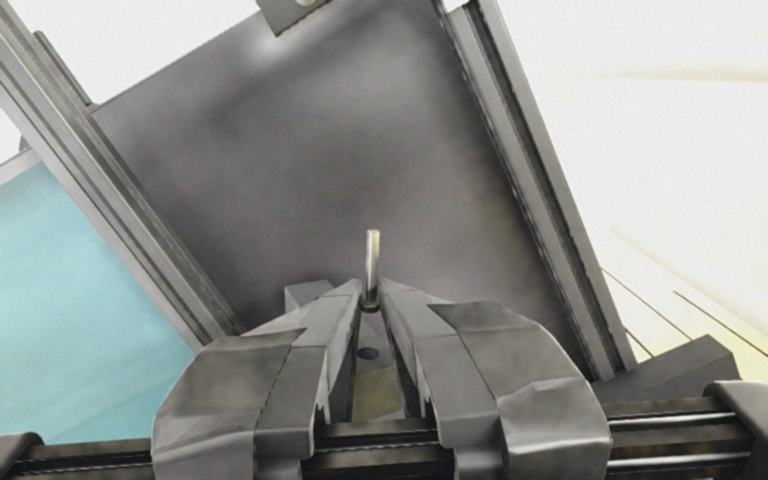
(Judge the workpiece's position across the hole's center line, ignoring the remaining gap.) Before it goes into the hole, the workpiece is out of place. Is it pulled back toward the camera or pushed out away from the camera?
Pulled back

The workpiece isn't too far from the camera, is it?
No, it isn't.

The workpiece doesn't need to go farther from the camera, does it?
Yes, it does.
